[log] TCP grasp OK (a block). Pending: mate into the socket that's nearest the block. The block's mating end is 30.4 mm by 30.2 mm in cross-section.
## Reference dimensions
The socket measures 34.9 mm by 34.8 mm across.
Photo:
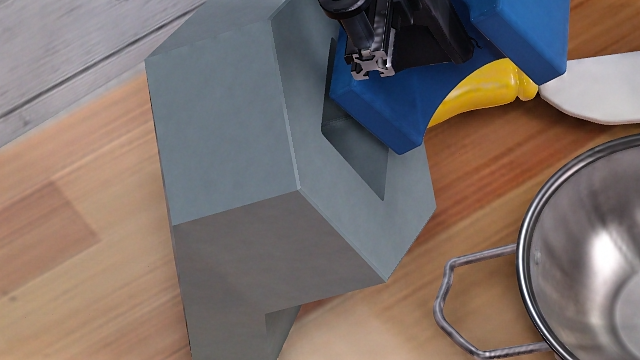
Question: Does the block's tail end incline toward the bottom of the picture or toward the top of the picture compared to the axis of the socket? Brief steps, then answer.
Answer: Leading end at (368, 88)
50 mm back along its center line: (508, 17)
If it were straight, that would be at (528, 39)
The difference has a component of 27.1 px toward the top of the picture
At about 3.74 px/mm, that's 27.1 / 3.74 = 7.2 mm
Its tail end leans asin(7.2 / 50) = 8° that way, so its leading end points toward the bottom of the picture
Final answer: up
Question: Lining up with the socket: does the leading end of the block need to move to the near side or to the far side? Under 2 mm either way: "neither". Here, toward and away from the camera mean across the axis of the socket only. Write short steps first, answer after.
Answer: Leading end at (368, 88), socket at (357, 118)
Gap along the axis ≈ 3.3 mm
Pushed straight in, it lands at (358, 91)
Its miss has a component of 8.8 px to the far side
Scale that way ≈ 1.58 px/mm
Offset = 8.8 / 1.58 = 5.6 mm
Final answer: near side
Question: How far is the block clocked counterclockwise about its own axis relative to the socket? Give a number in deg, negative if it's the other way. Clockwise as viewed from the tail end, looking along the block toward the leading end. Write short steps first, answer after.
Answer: Across its leading end, its midline runs from (333, 58) to (403, 117)
Matched to the socket, that would run from (332, 60) to (403, 115)
So it's rolled about 3° clockwise
Final answer: -3
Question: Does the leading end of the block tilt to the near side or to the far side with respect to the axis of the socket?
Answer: far side
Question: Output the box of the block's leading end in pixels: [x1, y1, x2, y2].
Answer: [326, 18, 408, 158]
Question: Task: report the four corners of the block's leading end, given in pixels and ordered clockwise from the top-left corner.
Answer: (339, 18), (408, 78), (398, 158), (326, 99)
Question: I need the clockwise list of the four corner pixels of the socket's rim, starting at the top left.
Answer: (331, 33), (392, 105), (383, 202), (319, 132)
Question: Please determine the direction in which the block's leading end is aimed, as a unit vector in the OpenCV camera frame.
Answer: [-0.73, 0.36, 0.58]
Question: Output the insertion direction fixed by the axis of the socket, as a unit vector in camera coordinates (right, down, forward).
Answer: [-0.85, 0.24, 0.46]
